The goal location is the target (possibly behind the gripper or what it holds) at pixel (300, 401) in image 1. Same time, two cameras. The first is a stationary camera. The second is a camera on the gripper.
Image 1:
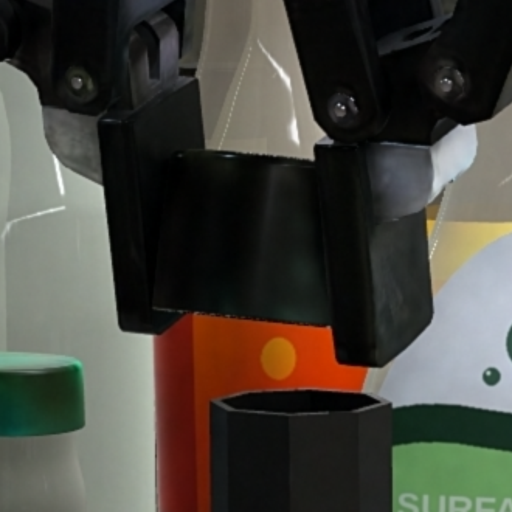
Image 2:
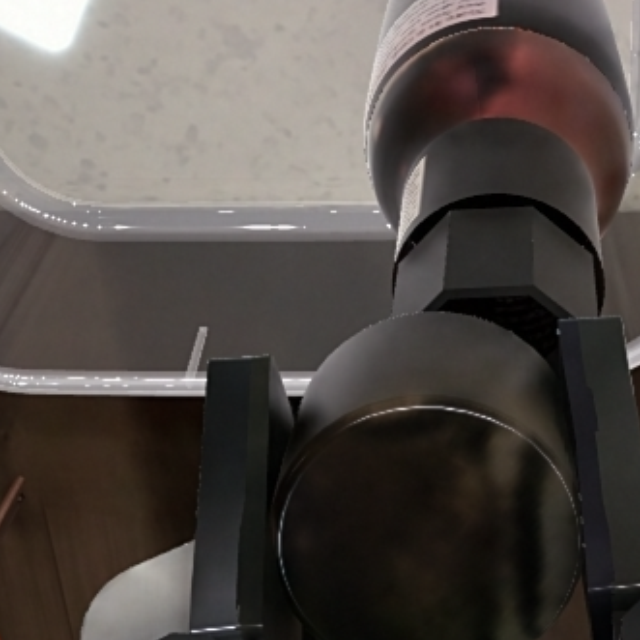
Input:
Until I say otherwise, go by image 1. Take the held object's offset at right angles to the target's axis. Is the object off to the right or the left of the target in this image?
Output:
The left
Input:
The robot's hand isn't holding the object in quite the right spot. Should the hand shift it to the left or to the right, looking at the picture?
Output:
It should shift it to the right.
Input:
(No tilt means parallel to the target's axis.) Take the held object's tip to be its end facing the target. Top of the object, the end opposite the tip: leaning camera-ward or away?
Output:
Away
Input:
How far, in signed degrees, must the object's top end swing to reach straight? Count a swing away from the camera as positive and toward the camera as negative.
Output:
-7°
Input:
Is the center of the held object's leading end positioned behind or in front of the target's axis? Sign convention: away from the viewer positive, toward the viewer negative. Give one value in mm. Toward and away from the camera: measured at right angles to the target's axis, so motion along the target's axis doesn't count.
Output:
2.9
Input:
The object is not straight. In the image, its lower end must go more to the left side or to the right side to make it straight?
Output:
right
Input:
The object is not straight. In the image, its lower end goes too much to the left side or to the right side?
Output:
left
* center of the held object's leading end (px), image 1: (258, 321)
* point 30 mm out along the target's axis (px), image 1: (299, 212)
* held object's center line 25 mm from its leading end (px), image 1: (276, 164)
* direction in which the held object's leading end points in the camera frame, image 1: [-0.11, 0.99, 0.01]
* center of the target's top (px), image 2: (495, 379)
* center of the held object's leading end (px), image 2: (435, 443)
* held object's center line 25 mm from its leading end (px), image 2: (429, 547)
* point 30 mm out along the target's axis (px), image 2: (492, 528)
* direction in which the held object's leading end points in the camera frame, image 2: [-0.02, -0.37, 0.93]
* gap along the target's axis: 12.5 mm
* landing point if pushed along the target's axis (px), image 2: (440, 386)
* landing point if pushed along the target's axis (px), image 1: (259, 399)
